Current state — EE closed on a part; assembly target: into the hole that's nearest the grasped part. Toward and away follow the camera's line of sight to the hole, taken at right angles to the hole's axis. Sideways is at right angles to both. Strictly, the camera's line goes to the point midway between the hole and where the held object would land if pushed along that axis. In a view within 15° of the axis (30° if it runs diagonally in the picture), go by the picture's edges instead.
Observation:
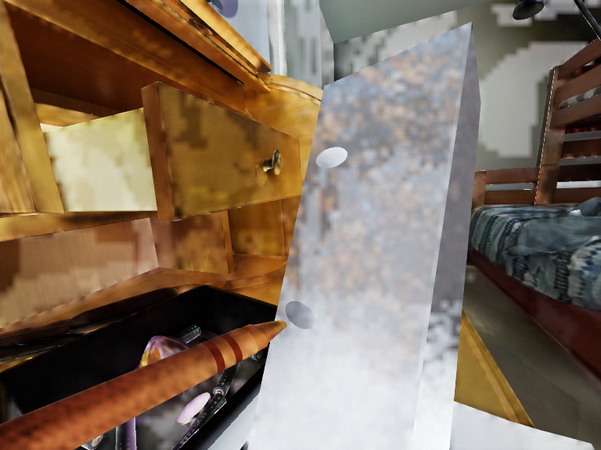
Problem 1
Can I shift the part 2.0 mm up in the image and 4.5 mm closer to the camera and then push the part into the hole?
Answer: Not yet. Tilt the part's rear end 12° up in the image and 7° closer to the camera, pivoting on its leading end. Then make that move, and push it straight in.
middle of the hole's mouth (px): (299, 314)
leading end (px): (283, 323)
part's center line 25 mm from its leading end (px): (212, 355)
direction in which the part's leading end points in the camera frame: [0.70, -0.02, 0.72]
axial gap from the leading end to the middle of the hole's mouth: 3.4 mm
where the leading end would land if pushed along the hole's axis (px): (290, 322)
